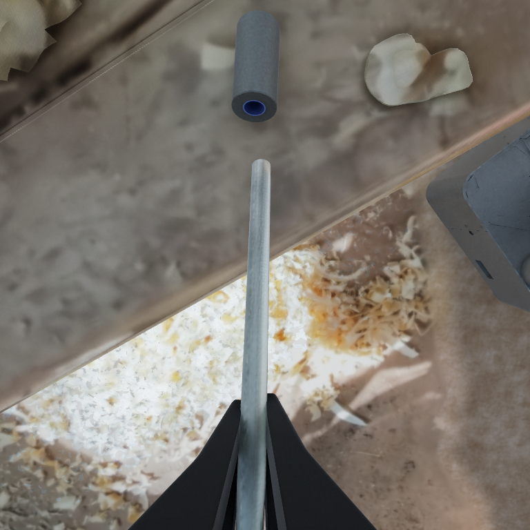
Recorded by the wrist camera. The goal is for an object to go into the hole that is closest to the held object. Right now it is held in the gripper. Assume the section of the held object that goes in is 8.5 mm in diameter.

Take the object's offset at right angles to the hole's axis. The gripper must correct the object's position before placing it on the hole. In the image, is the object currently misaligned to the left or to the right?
To the right

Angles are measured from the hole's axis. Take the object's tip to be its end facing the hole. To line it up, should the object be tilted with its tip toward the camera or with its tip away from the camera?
Tilt it 17° with its tip toward the camera.
